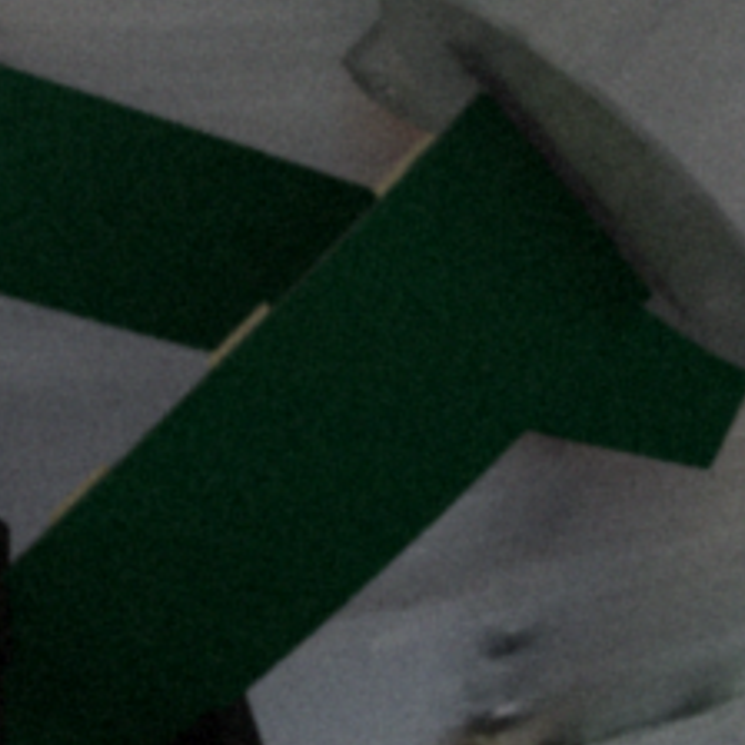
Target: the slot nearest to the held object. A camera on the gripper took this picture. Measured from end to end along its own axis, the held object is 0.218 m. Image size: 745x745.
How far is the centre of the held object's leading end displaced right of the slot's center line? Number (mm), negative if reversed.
-0.2
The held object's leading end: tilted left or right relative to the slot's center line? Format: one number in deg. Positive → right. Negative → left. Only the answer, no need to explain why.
1
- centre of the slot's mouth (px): x=579, y=189
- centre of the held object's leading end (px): x=571, y=194
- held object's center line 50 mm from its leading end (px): x=212, y=556
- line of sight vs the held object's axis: 79°
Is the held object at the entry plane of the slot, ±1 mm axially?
yes
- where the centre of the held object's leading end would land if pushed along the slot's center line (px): x=574, y=191
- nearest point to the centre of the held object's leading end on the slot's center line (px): x=576, y=192
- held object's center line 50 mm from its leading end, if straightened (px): x=214, y=560
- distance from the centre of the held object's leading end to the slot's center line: 2.3 mm
